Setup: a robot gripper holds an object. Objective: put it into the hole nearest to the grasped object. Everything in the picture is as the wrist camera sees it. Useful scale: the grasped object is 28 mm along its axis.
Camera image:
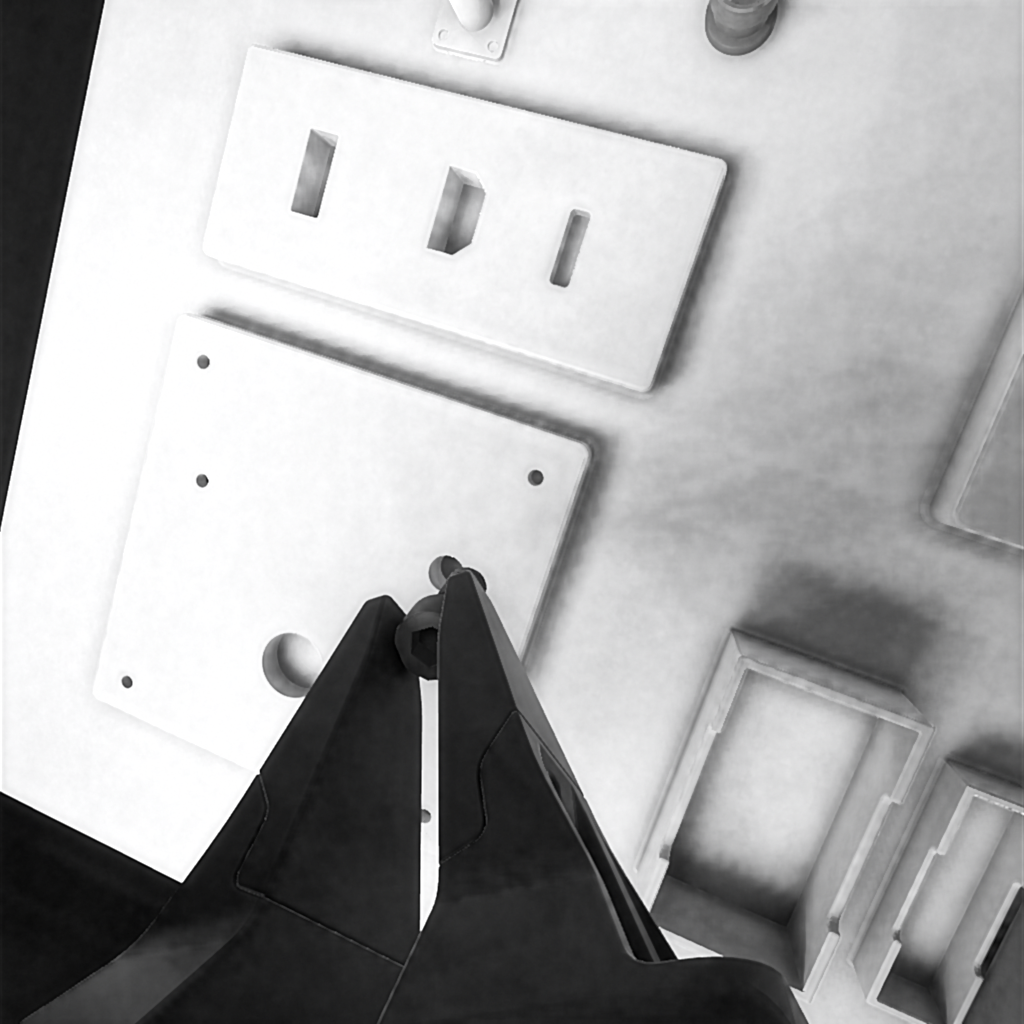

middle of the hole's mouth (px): [446, 573]
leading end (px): [467, 584]
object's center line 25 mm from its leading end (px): [435, 638]
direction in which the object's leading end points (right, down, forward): [0.15, -0.26, 0.95]
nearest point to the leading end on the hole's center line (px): [413, 593]
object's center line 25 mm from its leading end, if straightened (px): [426, 614]
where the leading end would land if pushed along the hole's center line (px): [493, 565]
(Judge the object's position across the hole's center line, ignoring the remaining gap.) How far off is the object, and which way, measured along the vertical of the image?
2.4 mm toward the top
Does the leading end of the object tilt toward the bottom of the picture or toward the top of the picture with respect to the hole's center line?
up
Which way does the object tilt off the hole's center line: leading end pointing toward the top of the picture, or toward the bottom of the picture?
up
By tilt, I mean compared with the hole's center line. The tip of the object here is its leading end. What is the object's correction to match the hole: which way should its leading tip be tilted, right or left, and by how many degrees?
Right, 4 degrees
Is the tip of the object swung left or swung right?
It's swung left.
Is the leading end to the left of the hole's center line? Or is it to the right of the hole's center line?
right
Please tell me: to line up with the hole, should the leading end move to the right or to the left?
left
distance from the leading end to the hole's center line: 12.1 mm
